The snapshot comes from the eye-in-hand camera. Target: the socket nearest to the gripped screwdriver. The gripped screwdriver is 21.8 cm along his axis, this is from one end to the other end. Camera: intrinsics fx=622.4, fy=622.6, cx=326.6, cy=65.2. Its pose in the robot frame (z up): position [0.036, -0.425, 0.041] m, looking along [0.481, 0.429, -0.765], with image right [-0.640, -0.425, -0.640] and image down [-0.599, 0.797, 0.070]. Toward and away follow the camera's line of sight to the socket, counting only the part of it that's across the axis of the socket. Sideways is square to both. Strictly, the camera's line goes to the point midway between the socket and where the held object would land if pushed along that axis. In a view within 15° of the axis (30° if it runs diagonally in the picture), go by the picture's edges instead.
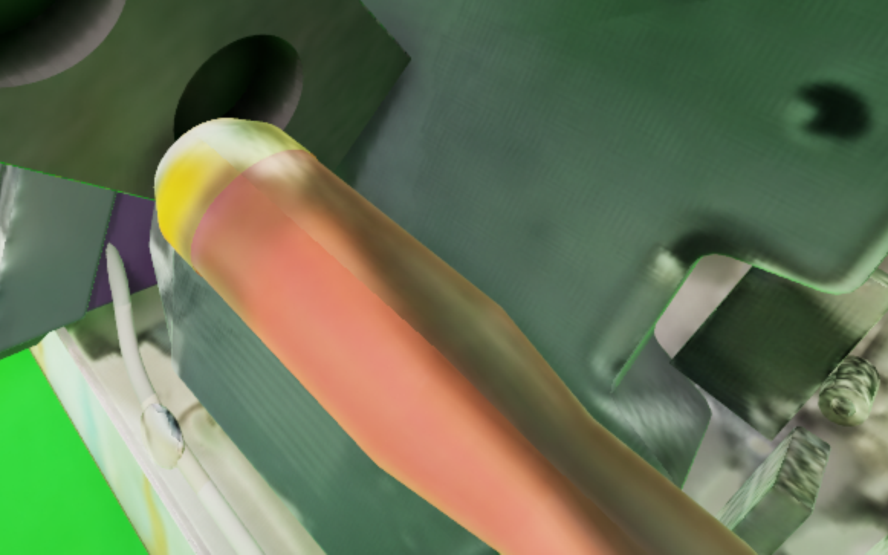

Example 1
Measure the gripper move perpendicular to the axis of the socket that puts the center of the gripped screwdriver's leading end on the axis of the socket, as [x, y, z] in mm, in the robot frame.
[1.7, -9.9, -8.6]
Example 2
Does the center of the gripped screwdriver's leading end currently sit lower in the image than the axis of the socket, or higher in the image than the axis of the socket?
lower
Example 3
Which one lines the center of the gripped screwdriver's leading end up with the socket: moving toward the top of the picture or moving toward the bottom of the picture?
up
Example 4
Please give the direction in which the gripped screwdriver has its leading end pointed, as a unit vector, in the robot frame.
[0.99, 0.12, 0.01]
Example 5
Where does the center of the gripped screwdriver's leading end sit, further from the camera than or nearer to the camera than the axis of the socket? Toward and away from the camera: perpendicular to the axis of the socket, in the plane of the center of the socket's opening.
nearer
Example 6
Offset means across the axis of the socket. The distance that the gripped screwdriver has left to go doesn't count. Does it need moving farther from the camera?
Yes.
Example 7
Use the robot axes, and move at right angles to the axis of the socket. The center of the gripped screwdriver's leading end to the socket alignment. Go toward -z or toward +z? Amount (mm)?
-z, 8.6 mm
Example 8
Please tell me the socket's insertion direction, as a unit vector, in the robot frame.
[0.99, 0.16, 0.00]
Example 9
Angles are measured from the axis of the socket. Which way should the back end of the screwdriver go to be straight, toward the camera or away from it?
Toward the camera, by 2°.
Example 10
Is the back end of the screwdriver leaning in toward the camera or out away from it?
away
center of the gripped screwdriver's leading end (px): [203, 162]
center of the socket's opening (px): [244, 105]
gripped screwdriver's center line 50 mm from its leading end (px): [404, 357]
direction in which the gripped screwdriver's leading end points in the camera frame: [-0.70, -0.50, 0.52]
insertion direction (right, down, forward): [-0.70, -0.46, 0.54]
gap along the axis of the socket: 2.2 mm
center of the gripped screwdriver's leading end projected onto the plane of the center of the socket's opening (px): [196, 155]
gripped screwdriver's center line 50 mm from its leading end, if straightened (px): [407, 349]
